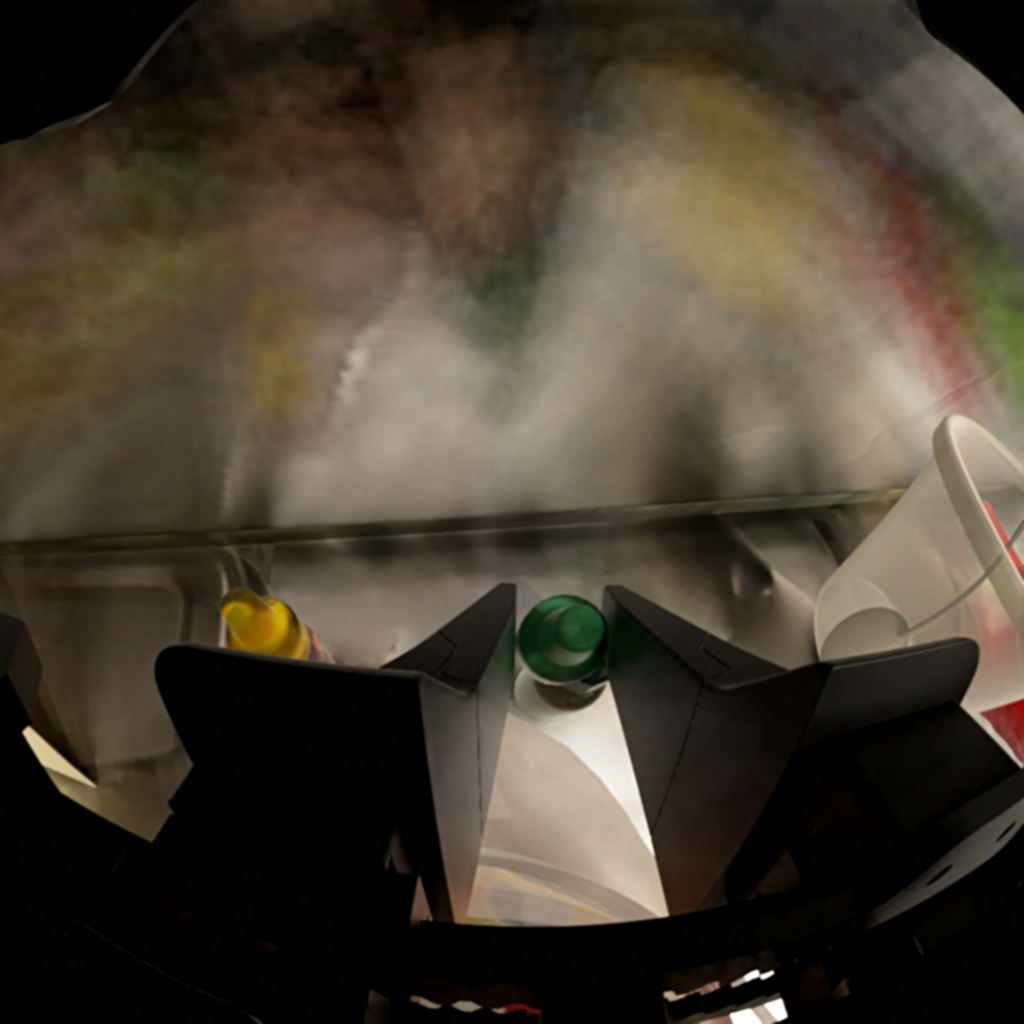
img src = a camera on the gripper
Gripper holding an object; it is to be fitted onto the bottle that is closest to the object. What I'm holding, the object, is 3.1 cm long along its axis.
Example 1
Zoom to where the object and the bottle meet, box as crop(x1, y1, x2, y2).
crop(430, 500, 690, 760)
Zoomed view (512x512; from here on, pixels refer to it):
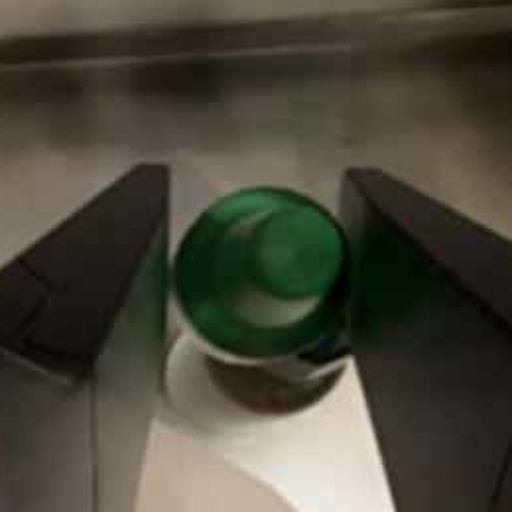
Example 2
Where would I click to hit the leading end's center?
(250, 282)
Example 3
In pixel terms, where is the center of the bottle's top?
(317, 308)
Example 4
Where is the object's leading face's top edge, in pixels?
(248, 201)
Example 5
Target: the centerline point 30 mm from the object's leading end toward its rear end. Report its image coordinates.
(279, 247)
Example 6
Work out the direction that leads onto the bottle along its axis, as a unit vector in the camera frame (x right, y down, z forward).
[-0.13, 0.55, 0.83]
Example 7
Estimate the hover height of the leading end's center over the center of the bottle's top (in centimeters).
0.7 cm
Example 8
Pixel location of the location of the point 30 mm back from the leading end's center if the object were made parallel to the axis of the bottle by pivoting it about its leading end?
(320, 187)
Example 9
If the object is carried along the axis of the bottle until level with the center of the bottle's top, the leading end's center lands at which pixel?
(237, 299)
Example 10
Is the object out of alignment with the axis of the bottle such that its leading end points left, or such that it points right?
Right
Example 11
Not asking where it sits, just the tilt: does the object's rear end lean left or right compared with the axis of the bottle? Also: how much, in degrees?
Left, 8 degrees
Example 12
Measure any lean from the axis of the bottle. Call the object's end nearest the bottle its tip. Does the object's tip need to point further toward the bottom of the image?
Yes
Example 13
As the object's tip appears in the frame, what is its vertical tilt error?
Tip tilted up
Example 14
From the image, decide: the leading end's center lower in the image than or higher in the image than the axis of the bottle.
Higher
